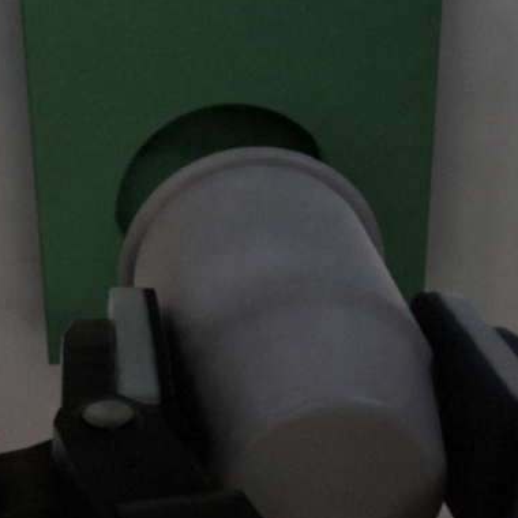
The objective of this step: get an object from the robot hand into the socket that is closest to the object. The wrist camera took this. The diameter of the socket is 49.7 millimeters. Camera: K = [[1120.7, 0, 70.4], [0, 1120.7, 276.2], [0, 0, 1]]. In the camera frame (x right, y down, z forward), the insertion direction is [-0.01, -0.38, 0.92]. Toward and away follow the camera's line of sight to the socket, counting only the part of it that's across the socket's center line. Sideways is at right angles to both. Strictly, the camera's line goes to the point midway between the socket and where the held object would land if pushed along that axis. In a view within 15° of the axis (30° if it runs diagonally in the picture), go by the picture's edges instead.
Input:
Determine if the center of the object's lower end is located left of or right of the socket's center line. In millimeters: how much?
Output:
left, 0.1 mm
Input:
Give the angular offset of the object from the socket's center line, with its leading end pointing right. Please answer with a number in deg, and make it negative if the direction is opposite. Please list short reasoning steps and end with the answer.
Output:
Leading end at (249, 269)
50 mm back along its center line: (299, 410)
If it were straight, that would be at (305, 406)
The difference has a component of 6.5 px left
At about 7.35 px/mm, that's 6.5 / 7.35 = 0.9 mm
Its tail end leans asin(0.9 / 50) = 1° that way, so its leading end points right
Answer: 1
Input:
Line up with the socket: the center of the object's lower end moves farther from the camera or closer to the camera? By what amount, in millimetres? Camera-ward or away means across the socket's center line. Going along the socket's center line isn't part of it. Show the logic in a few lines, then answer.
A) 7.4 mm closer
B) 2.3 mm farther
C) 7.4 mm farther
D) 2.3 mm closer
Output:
Leading end at (249, 269), socket at (227, 214)
Gap along the axis ≈ 49.2 mm
Pushed straight in, it lands at (214, 185)
Its miss has a component of 31.4 px closer to the camera
Scale that way ≈ 4.26 px/mm
Offset = 31.4 / 4.26 = 7.4 mm
Answer: C
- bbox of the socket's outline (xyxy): [115, 104, 339, 315]
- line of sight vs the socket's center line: 21°
